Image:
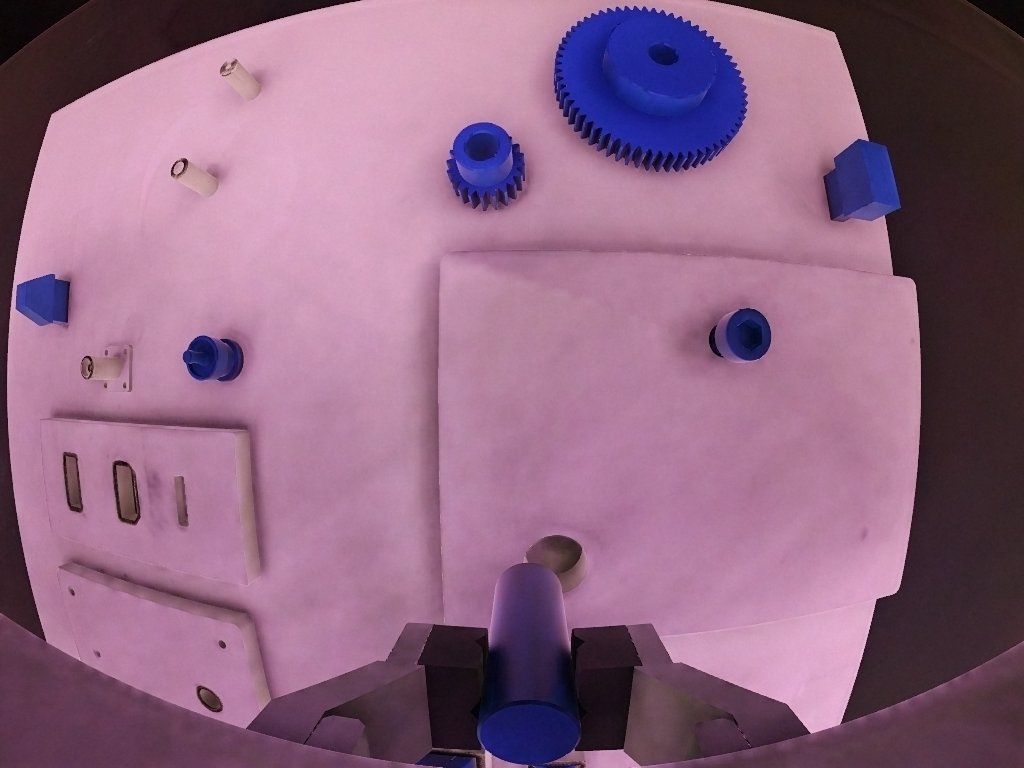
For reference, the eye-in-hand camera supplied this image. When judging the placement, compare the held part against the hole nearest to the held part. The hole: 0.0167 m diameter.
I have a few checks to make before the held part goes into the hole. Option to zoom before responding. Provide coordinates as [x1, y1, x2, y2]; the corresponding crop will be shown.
[440, 498, 710, 768]
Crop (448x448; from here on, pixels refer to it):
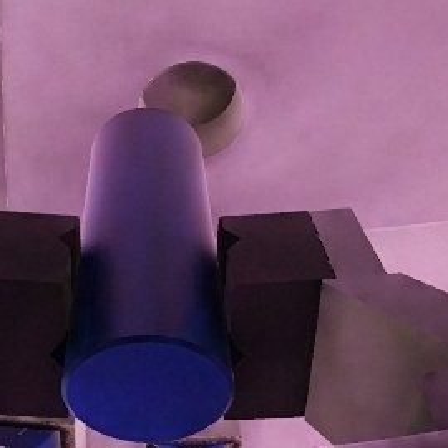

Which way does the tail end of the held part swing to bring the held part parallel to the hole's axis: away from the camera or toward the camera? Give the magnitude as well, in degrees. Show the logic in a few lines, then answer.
Leading end at [146, 153]
30 mm back along its center line: [147, 278]
If it were straight, that would be at [145, 261]
The difference has a component of 17.7 px away from the camera
At about 7.15 px/mm, that's 17.7 / 7.15 = 2.5 mm
Its tail end leans asin(2.5 / 30) = 5° that way, so its leading end points toward the camera
Answer: Toward, 5°

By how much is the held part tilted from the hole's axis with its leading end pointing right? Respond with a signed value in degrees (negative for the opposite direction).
0

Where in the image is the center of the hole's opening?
[192, 111]

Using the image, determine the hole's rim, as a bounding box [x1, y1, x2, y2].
[139, 61, 245, 158]

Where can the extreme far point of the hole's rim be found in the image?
[194, 159]

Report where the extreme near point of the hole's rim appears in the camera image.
[189, 61]

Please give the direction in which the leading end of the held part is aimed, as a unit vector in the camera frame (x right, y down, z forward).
[0.03, -0.08, 1.00]

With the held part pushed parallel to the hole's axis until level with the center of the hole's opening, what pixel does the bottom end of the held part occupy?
[147, 126]
